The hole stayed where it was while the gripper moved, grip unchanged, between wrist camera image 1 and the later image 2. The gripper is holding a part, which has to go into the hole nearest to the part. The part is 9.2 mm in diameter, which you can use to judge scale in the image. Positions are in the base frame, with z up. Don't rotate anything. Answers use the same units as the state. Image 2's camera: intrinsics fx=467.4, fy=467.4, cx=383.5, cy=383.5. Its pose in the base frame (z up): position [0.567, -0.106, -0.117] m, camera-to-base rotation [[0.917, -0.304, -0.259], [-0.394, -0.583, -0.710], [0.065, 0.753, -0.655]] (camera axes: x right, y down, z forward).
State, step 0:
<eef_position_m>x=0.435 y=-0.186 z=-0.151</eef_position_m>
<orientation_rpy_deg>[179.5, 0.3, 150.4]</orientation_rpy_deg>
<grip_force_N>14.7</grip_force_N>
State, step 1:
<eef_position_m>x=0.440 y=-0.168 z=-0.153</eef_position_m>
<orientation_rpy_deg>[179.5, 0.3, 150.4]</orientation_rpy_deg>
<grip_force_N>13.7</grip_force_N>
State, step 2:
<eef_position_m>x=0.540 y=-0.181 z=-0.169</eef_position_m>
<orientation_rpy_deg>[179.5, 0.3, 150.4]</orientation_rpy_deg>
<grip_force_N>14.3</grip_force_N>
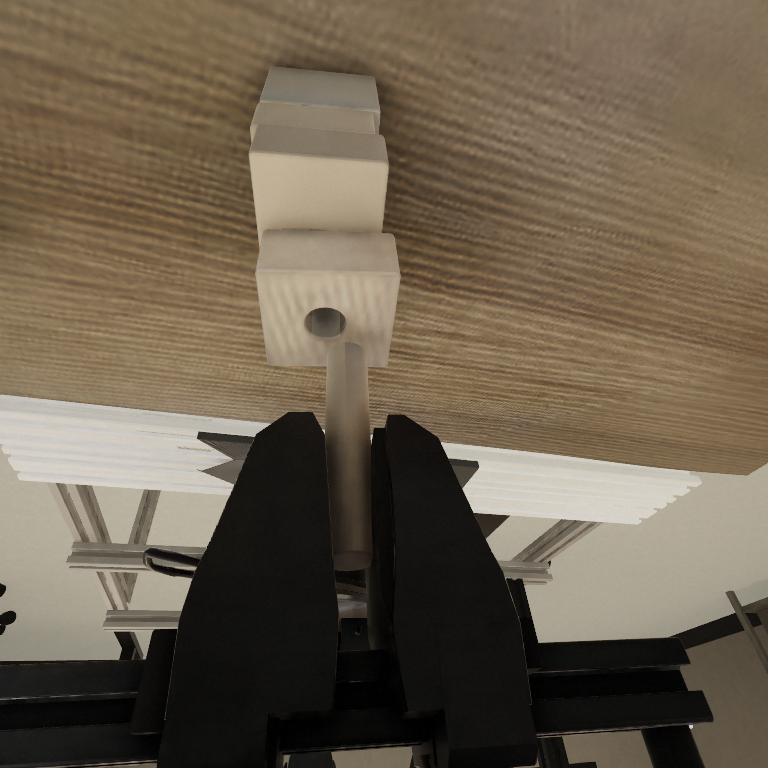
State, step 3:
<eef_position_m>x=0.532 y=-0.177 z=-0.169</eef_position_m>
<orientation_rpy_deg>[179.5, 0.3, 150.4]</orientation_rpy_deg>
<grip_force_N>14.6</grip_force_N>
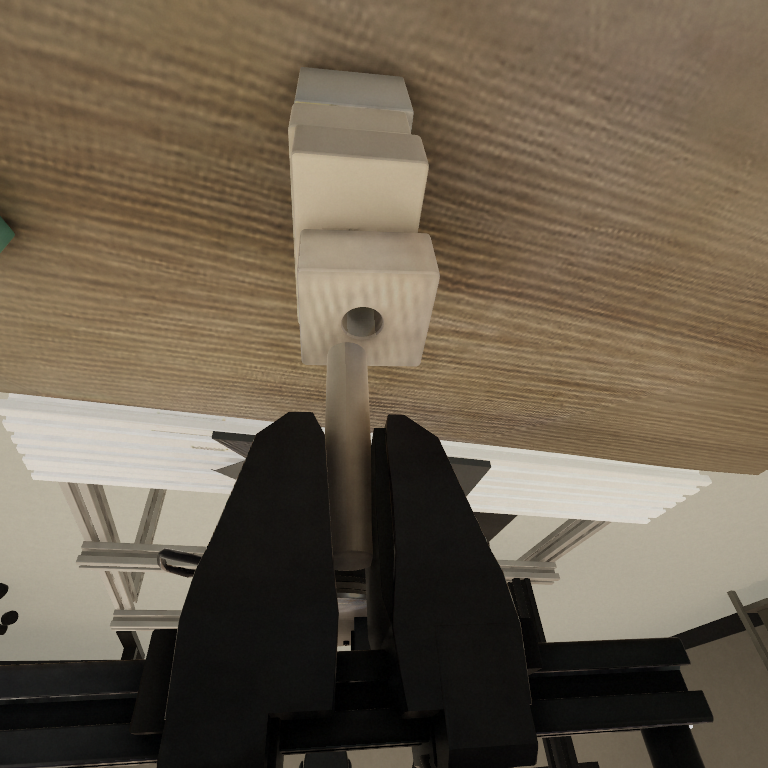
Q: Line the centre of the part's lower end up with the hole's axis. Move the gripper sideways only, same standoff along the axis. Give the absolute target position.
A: x=0.538 y=-0.174 z=-0.169
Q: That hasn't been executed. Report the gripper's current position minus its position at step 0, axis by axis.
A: x=0.097 y=0.009 z=-0.018
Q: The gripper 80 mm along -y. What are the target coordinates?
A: x=0.532 y=-0.257 z=-0.169
